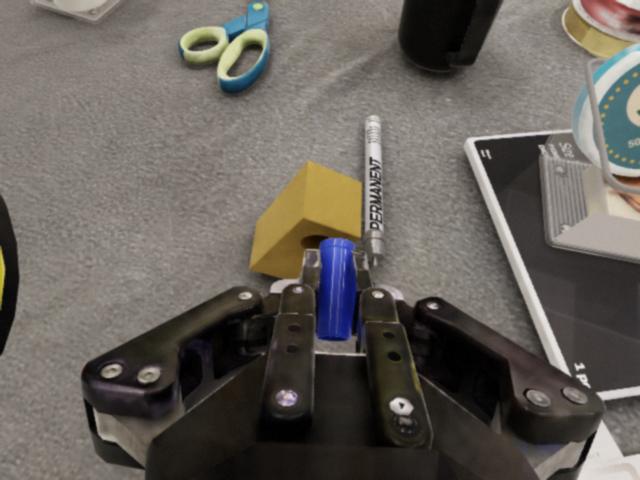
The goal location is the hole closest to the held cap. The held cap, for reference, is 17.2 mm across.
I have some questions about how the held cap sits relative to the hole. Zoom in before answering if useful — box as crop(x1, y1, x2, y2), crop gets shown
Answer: crop(230, 130, 490, 390)
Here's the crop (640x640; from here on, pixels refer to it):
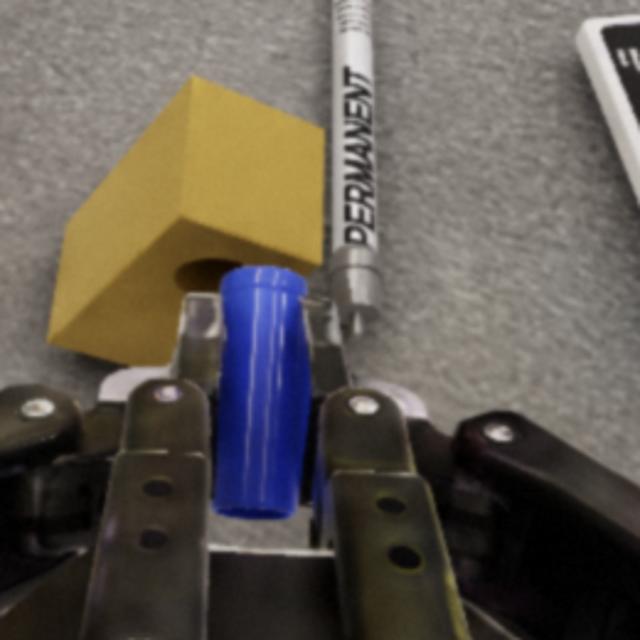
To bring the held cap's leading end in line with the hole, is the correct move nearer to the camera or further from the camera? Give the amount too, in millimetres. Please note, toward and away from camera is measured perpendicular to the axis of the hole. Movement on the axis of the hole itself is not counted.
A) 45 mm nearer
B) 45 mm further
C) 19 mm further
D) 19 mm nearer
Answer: C
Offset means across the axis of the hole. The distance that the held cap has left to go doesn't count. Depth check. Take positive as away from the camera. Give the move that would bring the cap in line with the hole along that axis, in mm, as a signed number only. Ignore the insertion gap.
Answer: +19
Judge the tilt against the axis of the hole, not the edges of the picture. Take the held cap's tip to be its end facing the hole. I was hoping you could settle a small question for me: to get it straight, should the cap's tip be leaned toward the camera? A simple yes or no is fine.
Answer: No
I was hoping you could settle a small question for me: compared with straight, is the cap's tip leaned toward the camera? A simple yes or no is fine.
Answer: Yes
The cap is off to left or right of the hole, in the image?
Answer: Right
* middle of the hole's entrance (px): [217, 280]
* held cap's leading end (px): [264, 281]
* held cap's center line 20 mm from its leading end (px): [259, 378]
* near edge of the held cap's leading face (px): [266, 264]
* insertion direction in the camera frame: [0.06, -0.87, 0.49]
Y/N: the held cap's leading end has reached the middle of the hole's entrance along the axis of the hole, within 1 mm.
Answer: no
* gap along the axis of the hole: 10 mm
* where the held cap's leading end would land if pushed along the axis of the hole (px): [266, 239]
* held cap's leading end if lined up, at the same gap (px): [214, 320]
